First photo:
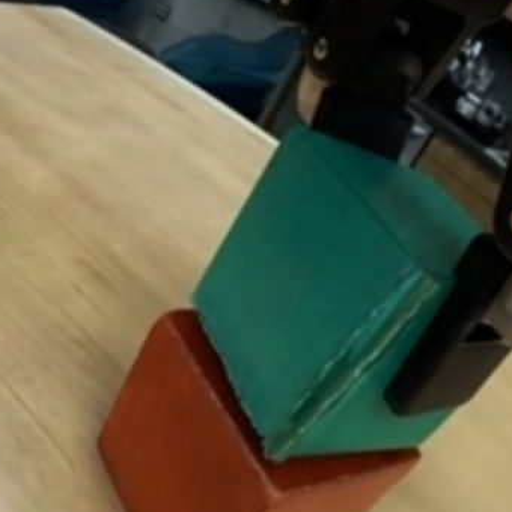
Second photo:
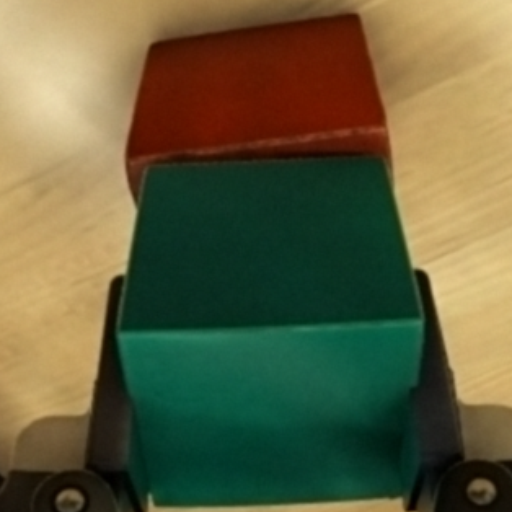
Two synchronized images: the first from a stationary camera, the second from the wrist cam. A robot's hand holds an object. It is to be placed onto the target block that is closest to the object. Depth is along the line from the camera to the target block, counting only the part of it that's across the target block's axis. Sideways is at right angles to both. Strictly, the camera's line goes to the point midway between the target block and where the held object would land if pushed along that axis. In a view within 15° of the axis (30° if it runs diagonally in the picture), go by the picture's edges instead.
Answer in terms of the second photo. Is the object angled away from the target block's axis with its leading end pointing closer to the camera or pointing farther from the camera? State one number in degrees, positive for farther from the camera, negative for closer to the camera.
1

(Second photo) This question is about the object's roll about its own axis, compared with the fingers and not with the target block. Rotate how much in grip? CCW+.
-2°

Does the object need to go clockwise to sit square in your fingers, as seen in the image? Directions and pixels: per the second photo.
Yes

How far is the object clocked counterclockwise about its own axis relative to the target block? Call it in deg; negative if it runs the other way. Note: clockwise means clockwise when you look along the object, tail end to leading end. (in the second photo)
-6

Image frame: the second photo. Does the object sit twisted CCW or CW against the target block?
It sits twisted 6° CW.
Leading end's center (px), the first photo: (306, 374)
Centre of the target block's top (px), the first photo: (300, 383)
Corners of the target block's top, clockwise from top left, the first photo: (158, 306), (315, 306), (428, 455), (275, 500)
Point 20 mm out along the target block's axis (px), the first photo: (348, 318)
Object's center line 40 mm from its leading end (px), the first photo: (412, 232)
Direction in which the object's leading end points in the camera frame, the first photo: [-0.39, 0.68, 0.62]
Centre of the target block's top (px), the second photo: (273, 247)
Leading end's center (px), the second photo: (270, 255)
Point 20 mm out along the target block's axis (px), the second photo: (274, 318)
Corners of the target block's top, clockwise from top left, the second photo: (118, 161), (390, 125), (406, 319), (176, 346)
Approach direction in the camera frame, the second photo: [-0.02, -0.51, 0.86]
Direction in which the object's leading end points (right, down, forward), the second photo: [-0.03, -0.49, 0.87]
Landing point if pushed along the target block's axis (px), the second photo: (270, 247)
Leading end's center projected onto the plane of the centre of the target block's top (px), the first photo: (300, 382)

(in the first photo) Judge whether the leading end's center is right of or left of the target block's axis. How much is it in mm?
Left, 0.2 mm
